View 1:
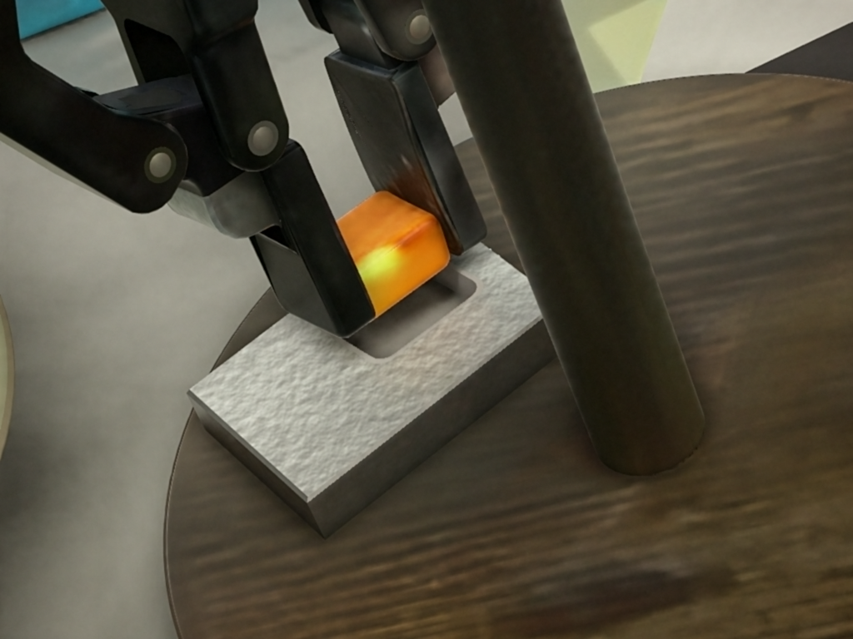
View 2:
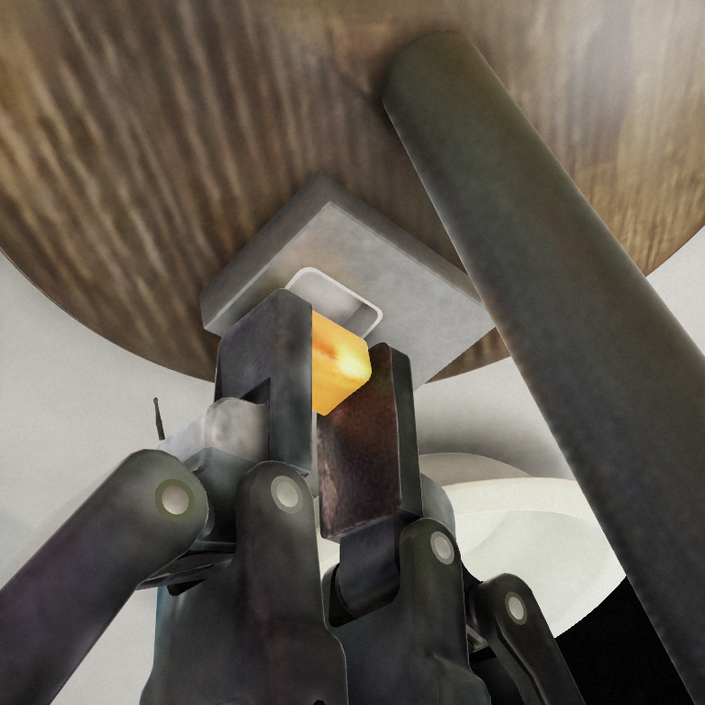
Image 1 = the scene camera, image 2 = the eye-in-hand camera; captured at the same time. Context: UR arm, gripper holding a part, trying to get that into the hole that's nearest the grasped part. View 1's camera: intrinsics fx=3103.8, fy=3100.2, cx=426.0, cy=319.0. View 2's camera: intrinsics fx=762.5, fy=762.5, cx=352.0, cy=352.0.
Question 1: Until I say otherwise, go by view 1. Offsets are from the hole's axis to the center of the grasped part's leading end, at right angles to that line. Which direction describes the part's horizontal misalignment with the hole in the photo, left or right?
Left
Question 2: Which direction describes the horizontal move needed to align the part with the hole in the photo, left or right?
Right
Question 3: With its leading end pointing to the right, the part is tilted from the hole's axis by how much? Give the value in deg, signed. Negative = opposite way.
1
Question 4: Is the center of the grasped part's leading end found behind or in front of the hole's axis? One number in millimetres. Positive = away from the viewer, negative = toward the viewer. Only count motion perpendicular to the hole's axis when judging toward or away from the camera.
3.8
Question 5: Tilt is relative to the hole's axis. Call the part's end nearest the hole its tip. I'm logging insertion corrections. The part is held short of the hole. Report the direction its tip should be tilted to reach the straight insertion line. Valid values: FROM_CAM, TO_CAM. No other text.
FROM_CAM
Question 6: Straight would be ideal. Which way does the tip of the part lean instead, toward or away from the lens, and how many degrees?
Toward the lens, 3°
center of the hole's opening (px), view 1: (400, 305)
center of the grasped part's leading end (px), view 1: (383, 283)
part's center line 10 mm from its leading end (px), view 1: (365, 242)
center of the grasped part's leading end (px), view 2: (311, 340)
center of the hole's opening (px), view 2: (322, 319)
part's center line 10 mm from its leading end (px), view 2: (319, 377)
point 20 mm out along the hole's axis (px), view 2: (343, 390)
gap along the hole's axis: 2.9 mm
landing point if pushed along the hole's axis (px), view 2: (308, 330)
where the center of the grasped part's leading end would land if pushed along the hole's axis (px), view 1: (387, 294)
